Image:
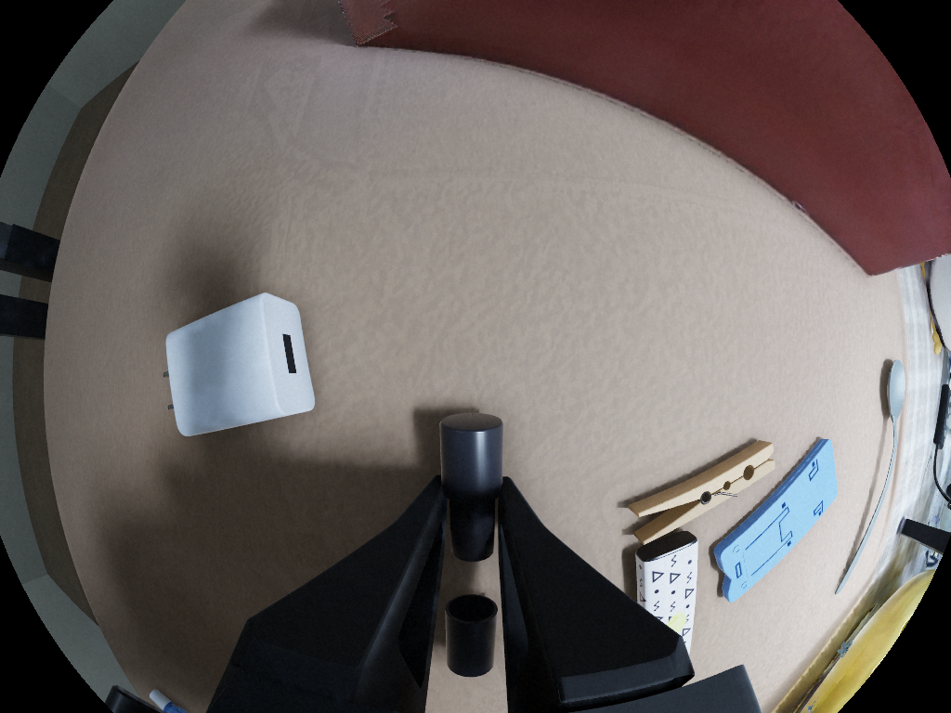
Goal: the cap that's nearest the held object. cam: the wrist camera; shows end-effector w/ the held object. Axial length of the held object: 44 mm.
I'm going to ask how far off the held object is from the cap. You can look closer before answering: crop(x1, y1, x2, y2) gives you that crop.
crop(280, 380, 600, 700)
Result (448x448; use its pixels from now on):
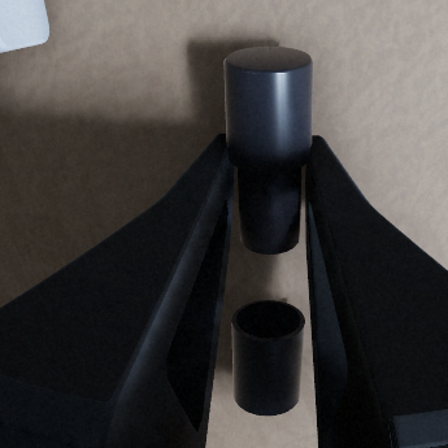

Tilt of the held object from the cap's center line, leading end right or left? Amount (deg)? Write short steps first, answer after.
Leading end at [269, 236]
30 mm back along its center line: [269, 120]
If it were straight, that would be at [272, 113]
The difference has a component of 3.3 px left
At about 4.8 px/mm, that's 3.3 / 4.8 = 0.7 mm
Its tail end leans asin(0.7 / 30) = 1° that way, so its leading end points right
Answer: right, 1°

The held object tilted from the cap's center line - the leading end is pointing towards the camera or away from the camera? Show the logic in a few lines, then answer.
If it were straight, the held object would be seen about 61° from end-on
It's seen about 53° from end-on
Its tail end leans 61 - 53 = 8° towards the camera, so its leading end points away from the camera
Answer: away

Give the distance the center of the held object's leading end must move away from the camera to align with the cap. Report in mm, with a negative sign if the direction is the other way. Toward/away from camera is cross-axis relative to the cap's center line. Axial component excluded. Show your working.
Leading end at [269, 236], cap at [268, 319]
Gap along the axis ≈ 23.5 mm
Pushed straight in, it lands at [268, 314]
Its miss has a component of 4.4 px away from the camera
Scale that way ≈ 2.34 px/mm
Offset = 4.4 / 2.34 = 1.9 mm
Answer: -1.9
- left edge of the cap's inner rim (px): [236, 318]
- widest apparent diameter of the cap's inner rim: 65 px
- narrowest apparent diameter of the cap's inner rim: 37 px
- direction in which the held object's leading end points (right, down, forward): [0.00, 0.99, 0.10]
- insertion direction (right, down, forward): [-0.02, 1.00, -0.05]
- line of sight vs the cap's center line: 52°
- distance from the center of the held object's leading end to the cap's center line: 1.9 mm
